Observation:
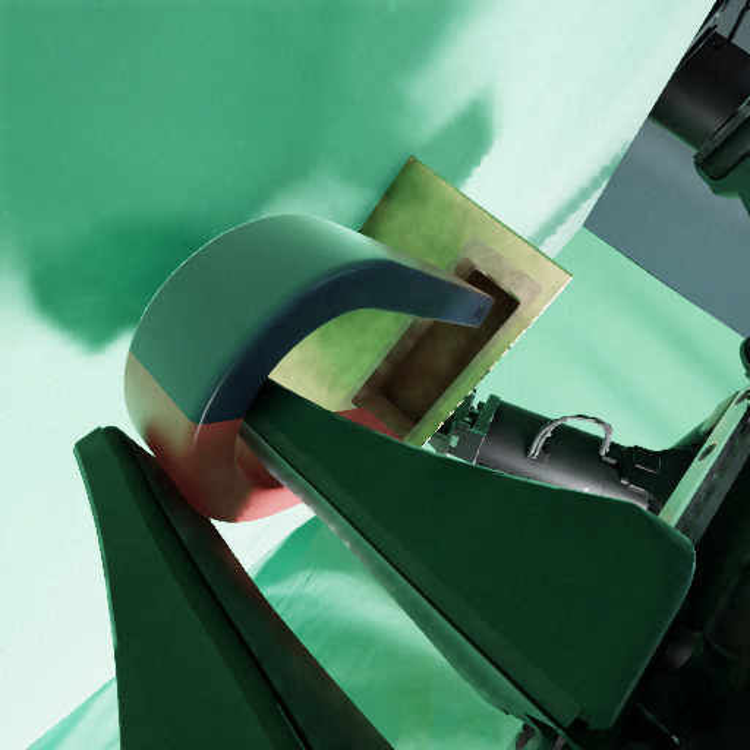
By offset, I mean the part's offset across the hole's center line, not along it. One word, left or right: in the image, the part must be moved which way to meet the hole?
right

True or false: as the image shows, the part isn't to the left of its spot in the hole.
False

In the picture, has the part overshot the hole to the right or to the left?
It has overshot to the left.

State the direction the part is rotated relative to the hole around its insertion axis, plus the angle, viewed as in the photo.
counterclockwise, 8°

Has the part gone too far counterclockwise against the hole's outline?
Yes

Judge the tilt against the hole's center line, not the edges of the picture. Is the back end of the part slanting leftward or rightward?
It slants leftward.

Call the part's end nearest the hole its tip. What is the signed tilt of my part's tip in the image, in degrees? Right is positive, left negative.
14°

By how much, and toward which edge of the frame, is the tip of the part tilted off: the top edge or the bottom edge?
3° toward the bottom edge

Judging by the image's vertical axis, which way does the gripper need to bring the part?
Up

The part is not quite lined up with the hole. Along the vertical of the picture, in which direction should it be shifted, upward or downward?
Upward

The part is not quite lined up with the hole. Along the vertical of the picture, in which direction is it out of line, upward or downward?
Downward
